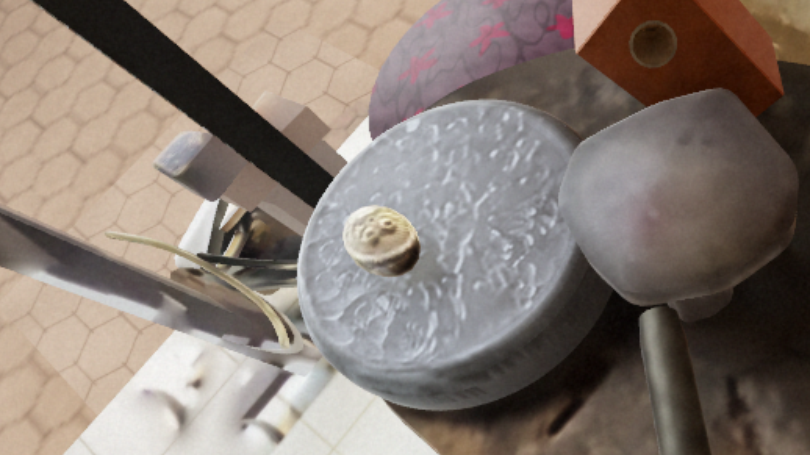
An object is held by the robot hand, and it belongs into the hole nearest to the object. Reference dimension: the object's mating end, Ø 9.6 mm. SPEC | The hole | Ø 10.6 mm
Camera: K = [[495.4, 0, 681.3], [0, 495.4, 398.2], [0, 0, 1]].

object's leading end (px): (658, 317)
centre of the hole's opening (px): (653, 45)
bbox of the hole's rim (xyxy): [632, 24, 673, 64]
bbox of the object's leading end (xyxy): [638, 306, 678, 327]
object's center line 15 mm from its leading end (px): (671, 381)
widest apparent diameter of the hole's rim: 42 px
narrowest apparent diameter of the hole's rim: 40 px
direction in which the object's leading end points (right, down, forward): [-0.19, -0.92, 0.34]
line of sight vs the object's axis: 60°
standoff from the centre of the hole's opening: 77 mm
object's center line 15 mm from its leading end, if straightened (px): (665, 383)
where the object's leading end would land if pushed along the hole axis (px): (629, 49)
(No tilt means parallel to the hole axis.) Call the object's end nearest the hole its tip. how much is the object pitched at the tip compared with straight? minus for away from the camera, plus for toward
-3°
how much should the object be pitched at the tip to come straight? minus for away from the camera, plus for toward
+3°
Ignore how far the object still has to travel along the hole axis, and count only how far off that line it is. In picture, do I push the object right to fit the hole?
Yes
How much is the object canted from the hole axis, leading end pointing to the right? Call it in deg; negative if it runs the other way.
-5
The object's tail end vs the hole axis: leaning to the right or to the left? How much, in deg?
5° right
